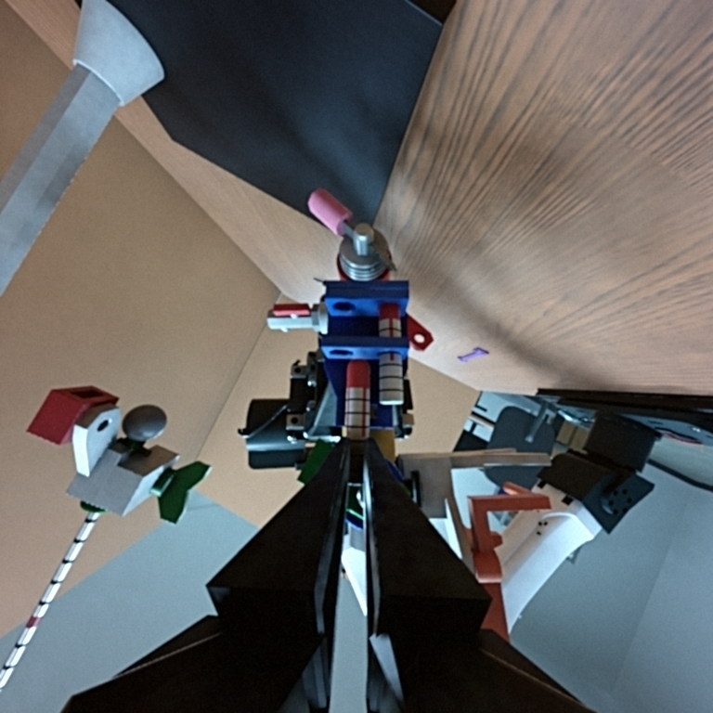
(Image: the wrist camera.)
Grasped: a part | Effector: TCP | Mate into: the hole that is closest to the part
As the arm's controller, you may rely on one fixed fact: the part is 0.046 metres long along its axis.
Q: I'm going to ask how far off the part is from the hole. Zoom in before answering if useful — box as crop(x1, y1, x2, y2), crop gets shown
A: crop(290, 300, 420, 430)
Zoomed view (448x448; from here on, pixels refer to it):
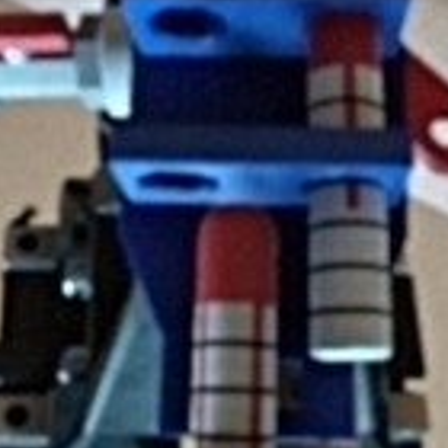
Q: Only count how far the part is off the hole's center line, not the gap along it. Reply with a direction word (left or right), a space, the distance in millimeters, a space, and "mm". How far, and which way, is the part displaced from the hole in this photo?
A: right 7 mm
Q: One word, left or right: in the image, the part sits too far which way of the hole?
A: right
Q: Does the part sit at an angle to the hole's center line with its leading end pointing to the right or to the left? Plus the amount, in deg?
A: right, 0.4 degrees
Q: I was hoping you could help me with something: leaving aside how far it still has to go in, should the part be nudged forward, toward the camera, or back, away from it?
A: back
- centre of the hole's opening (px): [179, 182]
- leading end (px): [239, 207]
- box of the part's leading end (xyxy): [206, 199, 271, 215]
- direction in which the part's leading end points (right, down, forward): [0.03, -0.97, 0.26]
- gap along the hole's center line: 4 mm
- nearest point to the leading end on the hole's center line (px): [178, 211]
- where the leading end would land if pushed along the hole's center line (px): [239, 179]
